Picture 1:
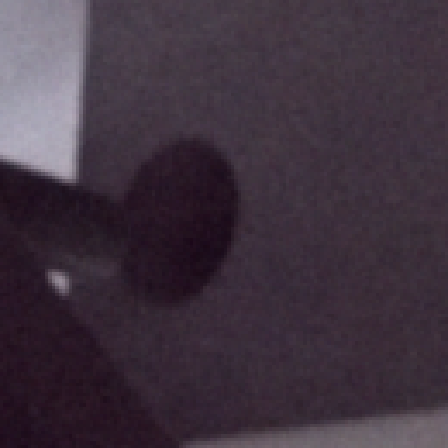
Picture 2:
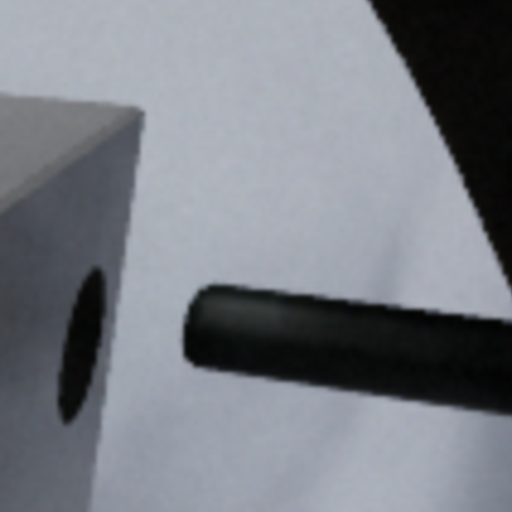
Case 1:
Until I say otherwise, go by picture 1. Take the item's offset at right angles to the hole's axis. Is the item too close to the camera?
Yes.
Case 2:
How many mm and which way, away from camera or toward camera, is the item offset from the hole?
1.6 mm toward the camera.
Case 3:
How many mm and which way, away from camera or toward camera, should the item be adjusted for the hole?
1.6 mm away from the camera.
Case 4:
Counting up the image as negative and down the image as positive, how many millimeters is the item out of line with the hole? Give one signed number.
+1.9 mm
